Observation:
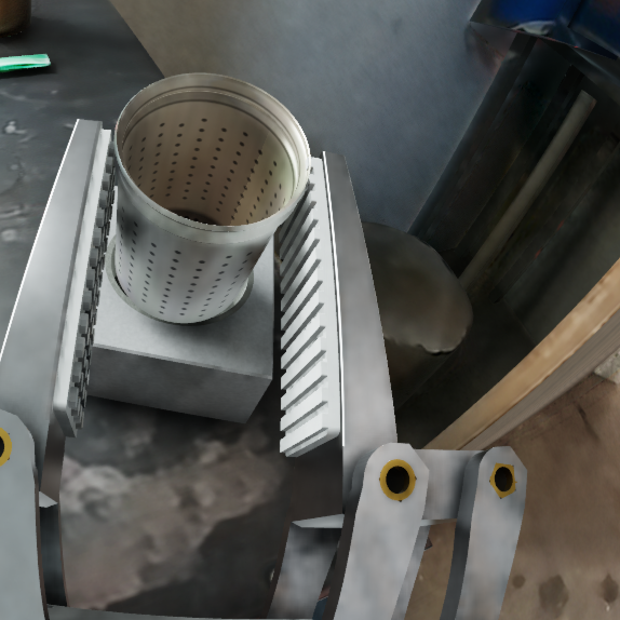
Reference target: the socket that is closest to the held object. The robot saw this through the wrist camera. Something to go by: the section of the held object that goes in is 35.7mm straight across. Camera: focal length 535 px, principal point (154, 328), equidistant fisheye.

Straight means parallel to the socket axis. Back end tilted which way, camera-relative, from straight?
Toward the camera.
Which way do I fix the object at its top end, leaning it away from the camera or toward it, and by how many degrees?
Away from the camera, 16°
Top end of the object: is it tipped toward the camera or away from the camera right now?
toward
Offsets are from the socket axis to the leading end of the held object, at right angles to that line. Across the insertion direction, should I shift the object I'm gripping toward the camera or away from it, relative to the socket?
I should shift it away from the camera.
